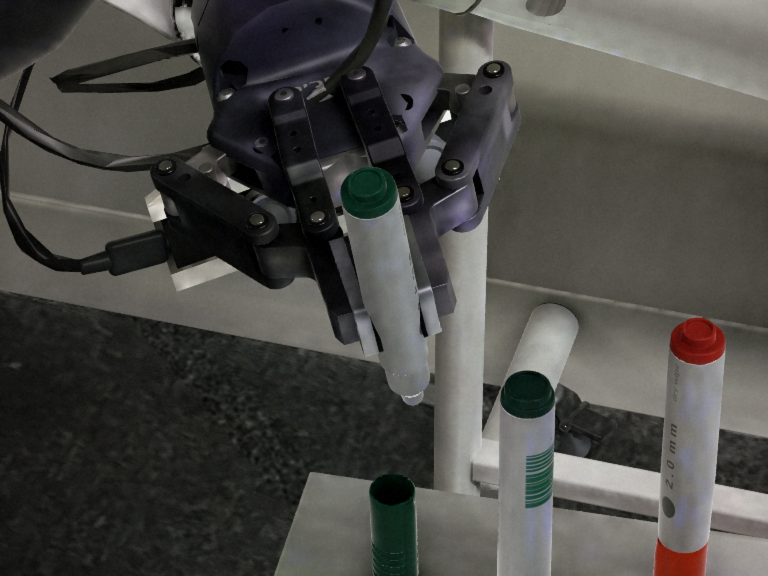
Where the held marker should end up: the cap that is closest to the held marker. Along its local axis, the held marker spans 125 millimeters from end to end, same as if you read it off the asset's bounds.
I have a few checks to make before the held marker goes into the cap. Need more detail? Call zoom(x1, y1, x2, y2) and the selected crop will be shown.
zoom(280, 296, 560, 576)
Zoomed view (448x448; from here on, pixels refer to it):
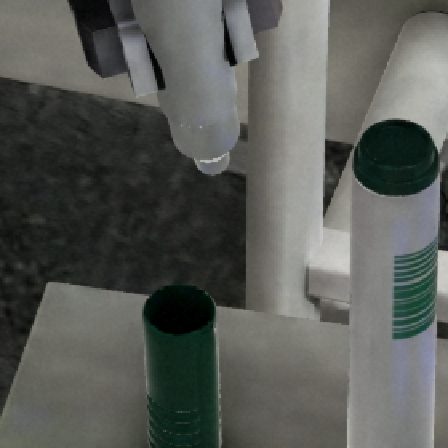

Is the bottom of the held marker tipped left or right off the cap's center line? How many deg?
6° right

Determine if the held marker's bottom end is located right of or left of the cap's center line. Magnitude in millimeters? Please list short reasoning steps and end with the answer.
Bottom at x=215, y=171, cap at x=179, y=310
Gap along the axis ≈ 35.6 mm
Pushed straight in, it lands at x=215, y=289
Its miss has a component of 36.5 px right
Scale that way ≈ 4.65 px/mm
Offset = 36.5 / 4.65 = 7.8 mm
Answer: 7.8 mm right

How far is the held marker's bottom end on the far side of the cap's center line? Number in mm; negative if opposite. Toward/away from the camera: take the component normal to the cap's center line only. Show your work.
Bottom at x=215, y=171, cap at x=179, y=310
Gap along the axis ≈ 35.6 mm
Pushed straight in, it lands at x=215, y=289
Its miss has a component of 20.1 px away from the camera
Scale that way ≈ 3.35 px/mm
Offset = 20.1 / 3.35 = 6.0 mm
Answer: 6.0

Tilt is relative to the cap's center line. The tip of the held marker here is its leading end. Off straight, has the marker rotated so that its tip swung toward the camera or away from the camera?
Away from the camera

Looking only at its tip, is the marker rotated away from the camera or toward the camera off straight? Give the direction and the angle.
Away from the camera, 14°
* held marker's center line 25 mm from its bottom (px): x=201, y=107
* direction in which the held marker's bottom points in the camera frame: [0.12, 0.56, 0.82]
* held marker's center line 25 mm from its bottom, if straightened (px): x=214, y=84
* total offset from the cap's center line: 9.9 mm
